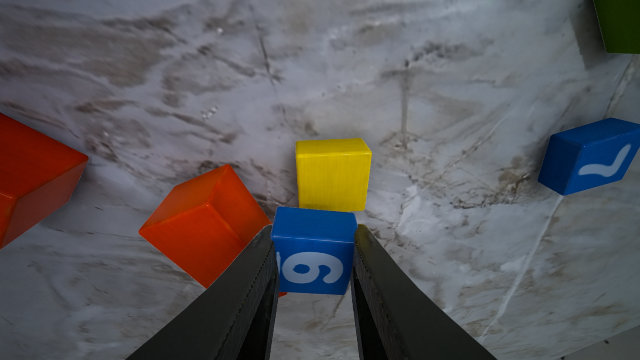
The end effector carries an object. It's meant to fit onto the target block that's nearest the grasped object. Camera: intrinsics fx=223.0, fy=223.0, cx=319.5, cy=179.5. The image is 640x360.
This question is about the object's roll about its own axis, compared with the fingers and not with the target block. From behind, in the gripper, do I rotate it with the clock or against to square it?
against
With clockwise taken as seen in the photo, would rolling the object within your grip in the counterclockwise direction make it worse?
No
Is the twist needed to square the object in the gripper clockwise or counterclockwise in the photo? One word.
counterclockwise
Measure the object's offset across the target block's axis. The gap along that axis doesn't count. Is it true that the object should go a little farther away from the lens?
No
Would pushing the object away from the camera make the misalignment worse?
Yes
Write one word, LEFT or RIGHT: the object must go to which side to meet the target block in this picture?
RIGHT
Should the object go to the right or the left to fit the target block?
It should go to the right.
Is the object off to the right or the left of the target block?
It's off to the left.
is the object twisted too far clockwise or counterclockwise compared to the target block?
clockwise
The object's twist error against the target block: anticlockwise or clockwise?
The twist error is clockwise.
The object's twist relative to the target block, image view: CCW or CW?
CW
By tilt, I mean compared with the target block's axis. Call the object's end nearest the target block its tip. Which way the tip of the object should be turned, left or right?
It should be turned to the left.
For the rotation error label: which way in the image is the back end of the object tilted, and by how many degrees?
Left, 4°
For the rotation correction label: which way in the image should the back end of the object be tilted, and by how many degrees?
Right, 4°
